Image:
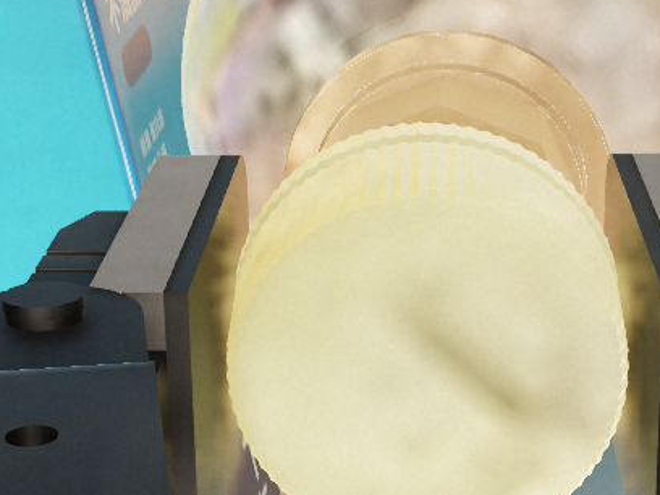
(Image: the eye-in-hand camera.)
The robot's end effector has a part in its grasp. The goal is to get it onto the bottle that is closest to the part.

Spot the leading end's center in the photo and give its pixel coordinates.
(426, 302)

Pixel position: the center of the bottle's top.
(441, 238)

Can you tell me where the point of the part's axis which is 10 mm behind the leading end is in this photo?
(424, 356)

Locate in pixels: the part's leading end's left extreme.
(236, 272)

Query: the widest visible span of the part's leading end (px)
383 px

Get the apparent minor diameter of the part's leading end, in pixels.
349 px

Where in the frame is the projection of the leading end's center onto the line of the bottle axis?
(423, 334)

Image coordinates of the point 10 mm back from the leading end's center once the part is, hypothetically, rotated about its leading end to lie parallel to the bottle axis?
(416, 353)

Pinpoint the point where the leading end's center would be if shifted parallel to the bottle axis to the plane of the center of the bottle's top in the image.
(443, 210)

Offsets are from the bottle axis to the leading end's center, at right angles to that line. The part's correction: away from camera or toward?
Away from the camera.

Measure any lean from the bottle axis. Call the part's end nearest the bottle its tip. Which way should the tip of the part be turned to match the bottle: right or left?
Right

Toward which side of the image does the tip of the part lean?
Left

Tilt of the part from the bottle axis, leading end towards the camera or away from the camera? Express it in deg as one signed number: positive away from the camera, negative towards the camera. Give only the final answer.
-1

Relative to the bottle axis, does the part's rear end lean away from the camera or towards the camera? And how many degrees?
away, 1°

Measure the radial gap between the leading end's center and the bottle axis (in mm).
2.7 mm
